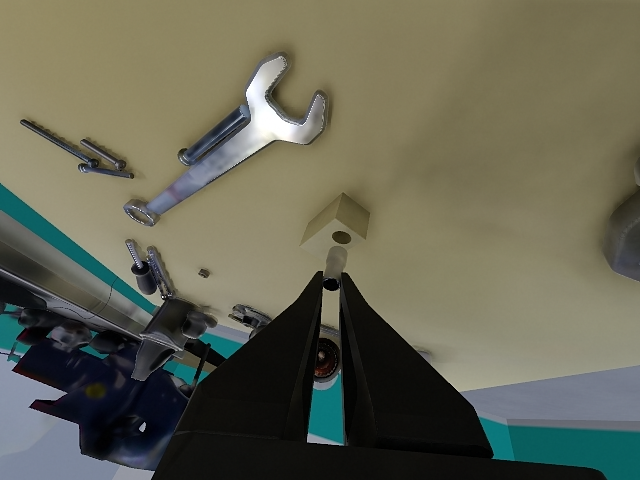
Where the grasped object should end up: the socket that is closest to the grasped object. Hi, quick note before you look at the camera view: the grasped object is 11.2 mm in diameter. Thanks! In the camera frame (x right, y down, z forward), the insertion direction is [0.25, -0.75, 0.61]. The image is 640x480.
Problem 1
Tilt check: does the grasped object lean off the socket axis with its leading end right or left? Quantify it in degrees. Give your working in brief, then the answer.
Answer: Leading end at (338, 253)
20 mm back along its center line: (332, 277)
If it were straight, that would be at (330, 283)
The difference has a component of 0.6 px right
At about 1.96 px/mm, that's 0.6 / 1.96 = 0.3 mm
Its tail end leans asin(0.3 / 20) = 1° that way, so its leading end points left
Answer: left, 1°
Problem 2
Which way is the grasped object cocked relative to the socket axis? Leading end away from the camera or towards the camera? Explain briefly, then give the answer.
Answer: If it were straight, the grasped object would be seen about 54° from end-on
It's seen about 39° from end-on
Its tail end leans 54 - 39 = 15° towards the camera, so its leading end points away from the camera
Answer: away
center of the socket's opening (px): (341, 237)
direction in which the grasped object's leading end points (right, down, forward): [0.20, -0.57, 0.80]
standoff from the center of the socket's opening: 10.4 mm
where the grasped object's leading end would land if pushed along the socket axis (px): (341, 239)
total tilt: 15°
